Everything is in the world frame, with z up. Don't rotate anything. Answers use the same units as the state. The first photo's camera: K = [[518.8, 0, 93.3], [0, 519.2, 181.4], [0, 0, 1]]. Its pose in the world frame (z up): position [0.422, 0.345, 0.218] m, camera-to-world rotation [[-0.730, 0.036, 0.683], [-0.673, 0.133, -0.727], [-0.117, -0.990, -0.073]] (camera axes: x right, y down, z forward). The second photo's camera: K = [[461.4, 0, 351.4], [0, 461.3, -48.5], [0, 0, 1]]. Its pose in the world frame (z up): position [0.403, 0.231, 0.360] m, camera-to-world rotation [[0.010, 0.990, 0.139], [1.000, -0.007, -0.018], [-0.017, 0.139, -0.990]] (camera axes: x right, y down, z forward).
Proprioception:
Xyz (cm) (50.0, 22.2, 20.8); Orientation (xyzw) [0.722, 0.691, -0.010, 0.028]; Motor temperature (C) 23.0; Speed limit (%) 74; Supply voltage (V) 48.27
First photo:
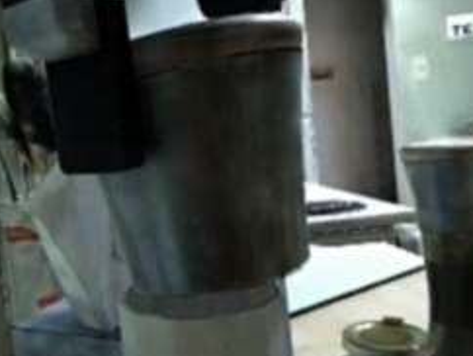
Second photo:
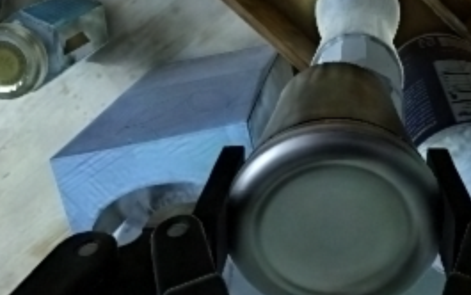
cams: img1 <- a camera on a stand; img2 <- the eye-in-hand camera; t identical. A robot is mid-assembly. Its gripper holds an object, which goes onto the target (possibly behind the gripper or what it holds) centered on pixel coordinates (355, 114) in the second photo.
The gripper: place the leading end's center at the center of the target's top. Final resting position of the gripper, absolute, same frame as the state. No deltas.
(50.2, 23.0, 20.3)

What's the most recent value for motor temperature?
23.0 C

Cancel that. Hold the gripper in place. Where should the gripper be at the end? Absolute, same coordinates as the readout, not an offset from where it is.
(50.0, 22.2, 20.8)
